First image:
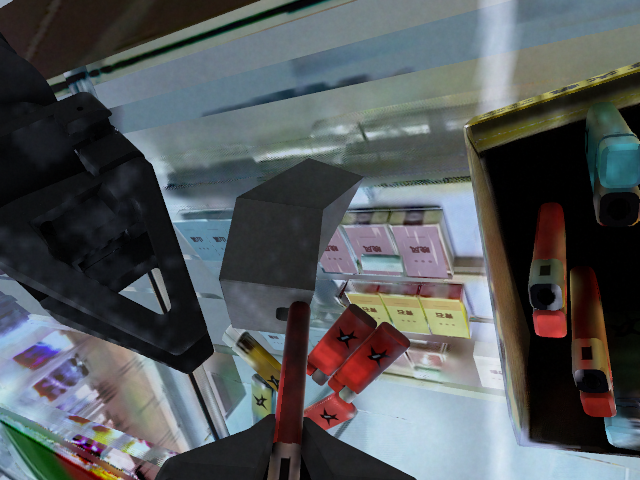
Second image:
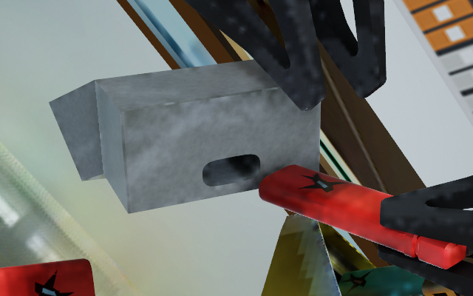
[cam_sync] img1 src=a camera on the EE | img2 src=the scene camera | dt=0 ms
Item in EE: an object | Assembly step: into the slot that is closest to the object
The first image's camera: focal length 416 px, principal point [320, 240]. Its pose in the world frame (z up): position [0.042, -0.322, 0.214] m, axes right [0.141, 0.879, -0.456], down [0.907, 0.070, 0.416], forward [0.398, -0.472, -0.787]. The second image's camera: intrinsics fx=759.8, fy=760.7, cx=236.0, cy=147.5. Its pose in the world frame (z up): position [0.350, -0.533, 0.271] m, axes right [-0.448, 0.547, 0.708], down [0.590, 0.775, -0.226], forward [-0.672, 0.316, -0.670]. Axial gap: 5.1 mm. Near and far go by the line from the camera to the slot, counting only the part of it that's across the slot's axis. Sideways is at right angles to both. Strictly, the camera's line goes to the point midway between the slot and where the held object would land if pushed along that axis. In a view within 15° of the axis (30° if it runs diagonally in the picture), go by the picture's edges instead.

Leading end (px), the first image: [298, 316]
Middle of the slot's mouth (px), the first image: [286, 314]
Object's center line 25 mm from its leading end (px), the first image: [294, 361]
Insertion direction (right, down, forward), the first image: [0.09, -0.89, 0.45]
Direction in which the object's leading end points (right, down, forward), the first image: [0.04, -0.61, 0.79]
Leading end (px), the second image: [276, 181]
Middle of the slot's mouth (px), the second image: [231, 170]
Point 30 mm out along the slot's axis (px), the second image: [263, 201]
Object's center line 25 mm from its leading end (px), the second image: [328, 199]
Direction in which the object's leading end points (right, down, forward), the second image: [-0.73, -0.24, 0.64]
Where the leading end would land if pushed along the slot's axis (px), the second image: [270, 176]
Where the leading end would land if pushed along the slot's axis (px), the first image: [300, 306]

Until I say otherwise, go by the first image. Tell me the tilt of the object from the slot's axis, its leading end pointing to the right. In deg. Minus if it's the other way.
-0.5

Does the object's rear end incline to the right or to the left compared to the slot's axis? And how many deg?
0.5° right

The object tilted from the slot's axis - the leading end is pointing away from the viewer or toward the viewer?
Away

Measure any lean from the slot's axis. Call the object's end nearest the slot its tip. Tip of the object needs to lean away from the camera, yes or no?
No

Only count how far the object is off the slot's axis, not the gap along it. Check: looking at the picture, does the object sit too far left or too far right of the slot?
Too far right

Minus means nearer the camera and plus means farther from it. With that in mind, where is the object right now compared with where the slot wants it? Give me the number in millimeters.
-16.4 mm

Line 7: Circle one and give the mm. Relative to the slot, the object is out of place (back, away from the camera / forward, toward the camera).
Forward, toward the camera, 16.4 mm
